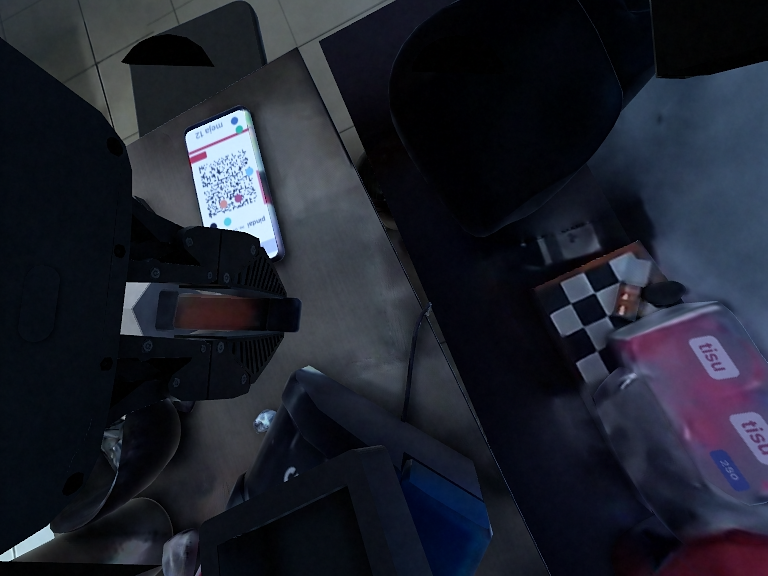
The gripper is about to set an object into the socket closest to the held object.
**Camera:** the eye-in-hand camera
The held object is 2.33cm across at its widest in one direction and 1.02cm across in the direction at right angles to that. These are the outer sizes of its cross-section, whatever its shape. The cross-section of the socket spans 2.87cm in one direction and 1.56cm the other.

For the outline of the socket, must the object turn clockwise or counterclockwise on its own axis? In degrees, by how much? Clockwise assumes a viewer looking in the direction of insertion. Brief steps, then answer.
Across its leading end, its midline runs from (174, 328) to (181, 294)
Matched to the socket, that would run from (176, 328) to (179, 294)
So it's rolled about 7° clockwise
So: Counterclockwise, 7 degrees
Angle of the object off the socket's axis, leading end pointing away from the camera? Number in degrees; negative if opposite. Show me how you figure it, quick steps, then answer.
Leading end at (177, 310)
50 mm back along its center line: (251, 313)
If it were straight, that would be at (246, 314)
The difference has a component of 5.7 px farther from the camera
At about 0.93 px/mm, that's 5.7 / 0.93 = 6.1 mm
Its back end leans asin(6.1 / 50) = 7° that way, so its leading end points closer to the camera
So: -7
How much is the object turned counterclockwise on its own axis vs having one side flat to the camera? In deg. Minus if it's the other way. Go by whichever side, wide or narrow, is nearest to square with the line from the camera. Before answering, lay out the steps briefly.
Across its leading end, its midline runs from (174, 328) to (181, 294)
Square to the camera, that would run from (176, 328) to (179, 294)
So it's rolled about 8° clockwise
So: -8
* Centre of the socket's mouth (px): (167, 310)
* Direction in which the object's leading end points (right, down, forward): [-1.00, -0.03, 0.05]
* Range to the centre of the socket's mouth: 24.9 cm
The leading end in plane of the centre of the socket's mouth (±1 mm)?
No
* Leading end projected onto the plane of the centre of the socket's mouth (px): (167, 310)
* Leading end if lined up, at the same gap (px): (177, 310)
